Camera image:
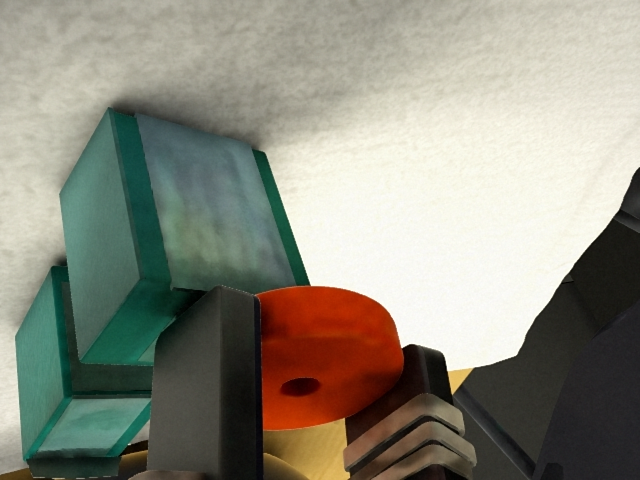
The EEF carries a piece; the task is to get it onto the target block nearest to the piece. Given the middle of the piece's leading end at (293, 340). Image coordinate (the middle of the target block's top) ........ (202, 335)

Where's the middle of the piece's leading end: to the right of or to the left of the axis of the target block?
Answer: right
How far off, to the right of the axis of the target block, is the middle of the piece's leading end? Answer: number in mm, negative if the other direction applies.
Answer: 15.1
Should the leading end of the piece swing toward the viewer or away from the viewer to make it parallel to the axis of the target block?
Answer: toward
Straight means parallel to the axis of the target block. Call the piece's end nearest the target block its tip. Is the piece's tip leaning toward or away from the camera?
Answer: It's leaning away from the camera.
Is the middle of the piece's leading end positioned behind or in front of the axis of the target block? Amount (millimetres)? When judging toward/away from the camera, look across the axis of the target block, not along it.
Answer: behind, 0.8 mm
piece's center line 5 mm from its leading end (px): (297, 365)
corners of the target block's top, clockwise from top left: (144, 283), (320, 303), (246, 374), (79, 368)
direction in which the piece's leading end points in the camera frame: [-0.15, -0.78, 0.61]
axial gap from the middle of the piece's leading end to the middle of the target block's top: 5.5 mm
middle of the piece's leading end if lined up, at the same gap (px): (209, 362)
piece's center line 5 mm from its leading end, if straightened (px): (301, 365)
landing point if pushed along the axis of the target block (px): (285, 314)
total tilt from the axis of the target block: 9°
